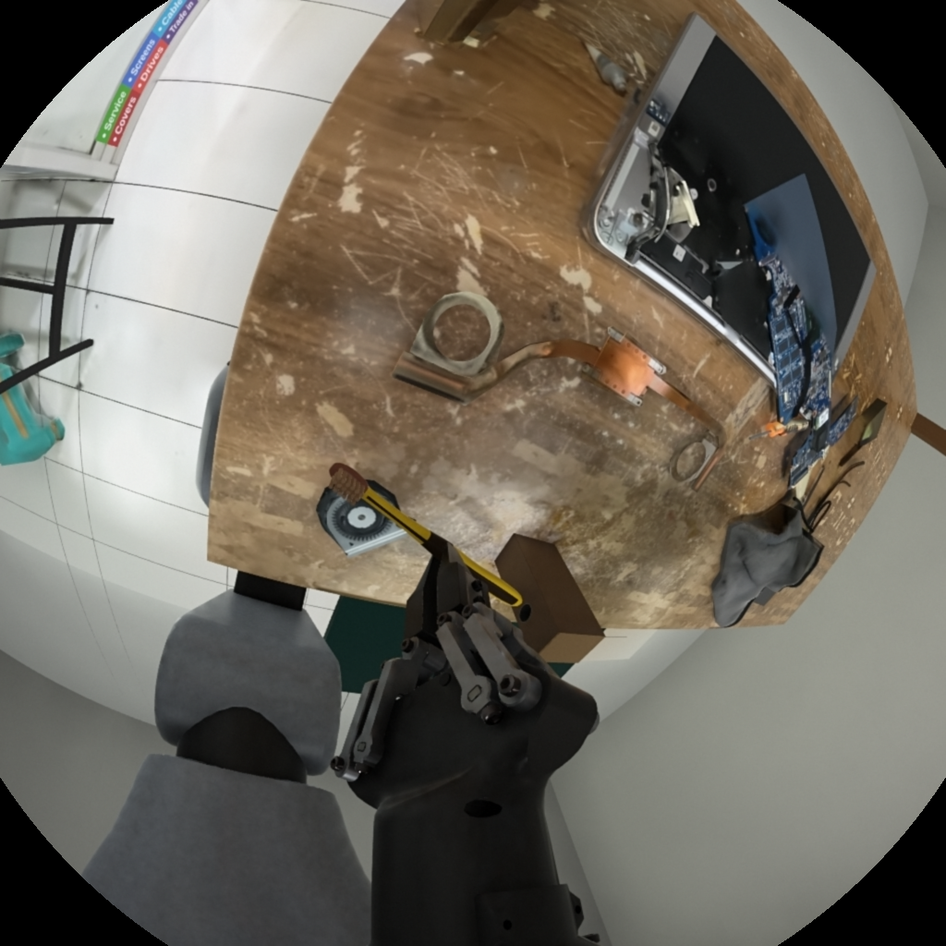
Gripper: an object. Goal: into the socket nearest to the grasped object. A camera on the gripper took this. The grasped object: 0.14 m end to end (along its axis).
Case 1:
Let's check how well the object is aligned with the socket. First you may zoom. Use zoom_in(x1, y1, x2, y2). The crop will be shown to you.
zoom_in(460, 540, 580, 660)
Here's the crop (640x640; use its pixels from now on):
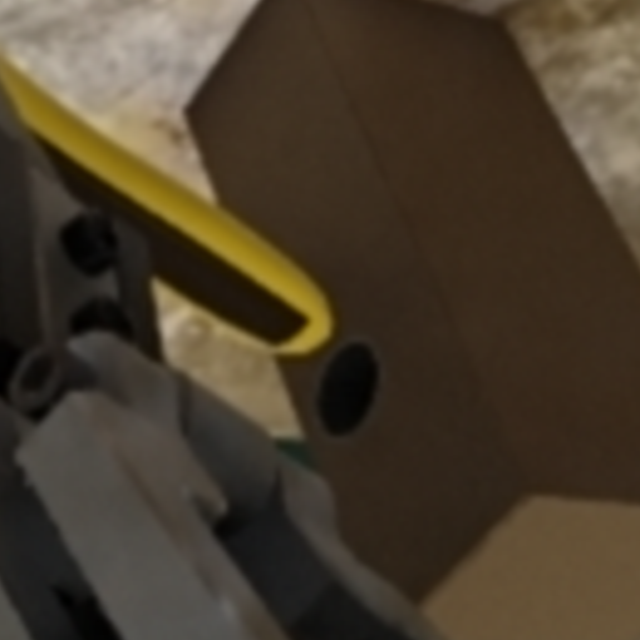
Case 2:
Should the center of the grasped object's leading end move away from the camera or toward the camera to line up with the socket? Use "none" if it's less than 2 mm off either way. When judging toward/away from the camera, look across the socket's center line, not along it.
away
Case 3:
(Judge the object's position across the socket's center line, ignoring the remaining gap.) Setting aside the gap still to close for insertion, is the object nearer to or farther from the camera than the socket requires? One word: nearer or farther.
nearer
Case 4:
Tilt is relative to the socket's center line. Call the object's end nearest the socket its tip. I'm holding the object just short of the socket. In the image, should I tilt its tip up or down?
Up
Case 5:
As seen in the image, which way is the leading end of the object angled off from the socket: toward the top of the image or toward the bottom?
bottom
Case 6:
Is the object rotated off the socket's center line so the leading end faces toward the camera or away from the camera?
away
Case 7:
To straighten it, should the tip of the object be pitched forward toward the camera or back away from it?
The tip should be pitched forward toward the camera.
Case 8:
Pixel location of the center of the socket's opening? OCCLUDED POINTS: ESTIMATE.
(347, 389)
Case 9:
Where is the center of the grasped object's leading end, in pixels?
(316, 336)
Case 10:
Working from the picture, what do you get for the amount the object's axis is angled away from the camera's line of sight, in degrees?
47°
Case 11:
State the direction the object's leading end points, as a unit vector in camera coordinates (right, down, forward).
[0.67, 0.60, 0.44]
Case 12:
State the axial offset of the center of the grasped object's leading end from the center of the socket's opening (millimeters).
12.0 mm
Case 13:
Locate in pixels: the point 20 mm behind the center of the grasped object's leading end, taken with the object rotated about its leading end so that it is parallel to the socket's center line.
(173, 310)
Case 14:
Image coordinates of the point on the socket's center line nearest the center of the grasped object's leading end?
(267, 377)
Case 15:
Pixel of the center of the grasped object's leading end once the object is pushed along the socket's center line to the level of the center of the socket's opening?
(396, 349)
